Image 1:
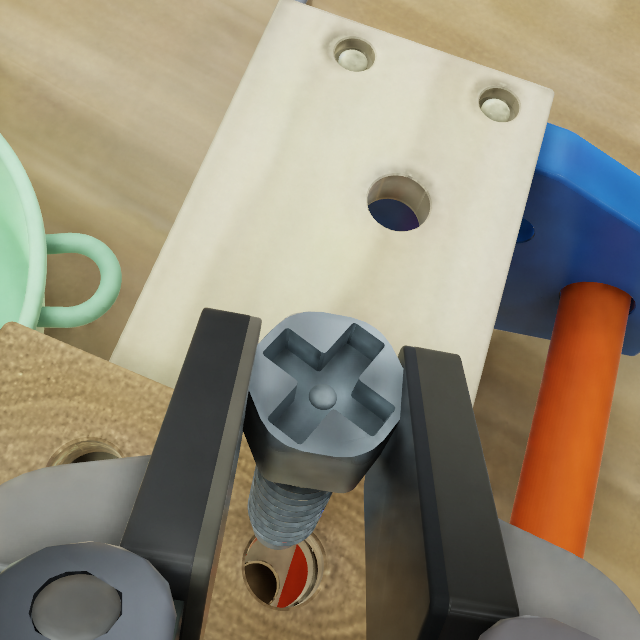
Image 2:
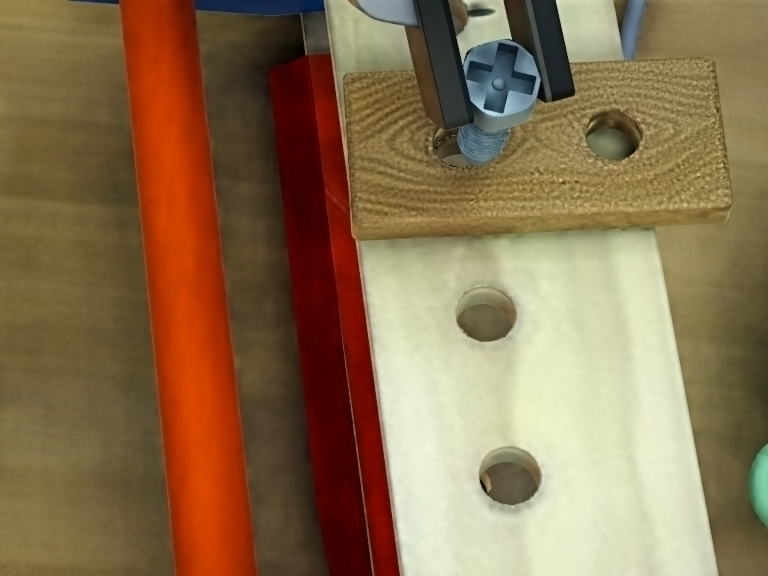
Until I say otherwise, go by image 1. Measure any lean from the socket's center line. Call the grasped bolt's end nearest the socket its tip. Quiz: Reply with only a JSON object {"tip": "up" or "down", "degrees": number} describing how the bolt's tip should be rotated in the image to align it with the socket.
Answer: {"tip": "up", "degrees": 10}

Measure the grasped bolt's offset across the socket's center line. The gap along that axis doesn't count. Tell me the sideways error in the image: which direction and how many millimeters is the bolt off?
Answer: Left, 1.5 mm

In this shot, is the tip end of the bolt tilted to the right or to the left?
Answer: It's tilted to the left.

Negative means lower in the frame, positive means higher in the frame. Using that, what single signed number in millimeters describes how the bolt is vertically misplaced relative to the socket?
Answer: +5.9 mm
